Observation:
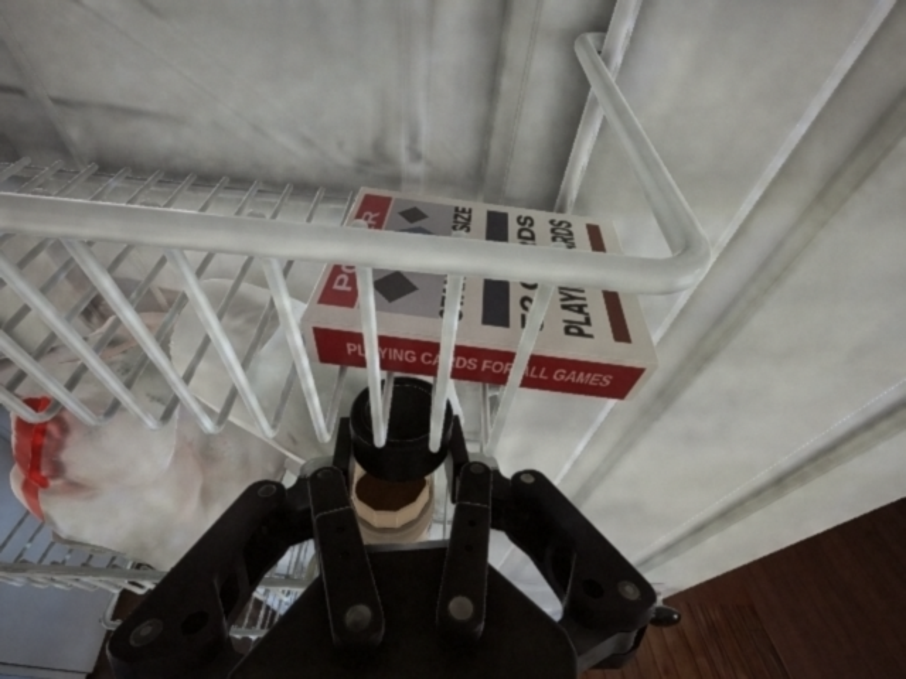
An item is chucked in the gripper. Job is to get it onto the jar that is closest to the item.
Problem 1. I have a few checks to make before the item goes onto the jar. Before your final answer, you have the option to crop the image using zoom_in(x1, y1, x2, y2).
zoom_in(250, 310, 470, 530)
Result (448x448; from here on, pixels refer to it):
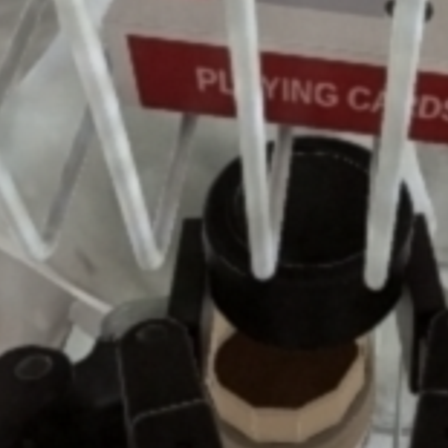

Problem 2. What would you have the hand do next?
Tilt the item's top 11° toward the viewer, pivoting on its lower end. Shift the item 5.4 mm to the left and 9.5 mm toward the viewer. Then slide it straight on.
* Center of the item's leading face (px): (308, 265)
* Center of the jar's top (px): (285, 331)
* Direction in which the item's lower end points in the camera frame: [-0.09, 0.80, 0.59]
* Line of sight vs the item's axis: 40°
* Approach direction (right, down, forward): [-0.09, 0.68, 0.73]
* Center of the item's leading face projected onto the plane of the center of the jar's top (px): (308, 291)
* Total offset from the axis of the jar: 11.0 mm
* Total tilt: 11°
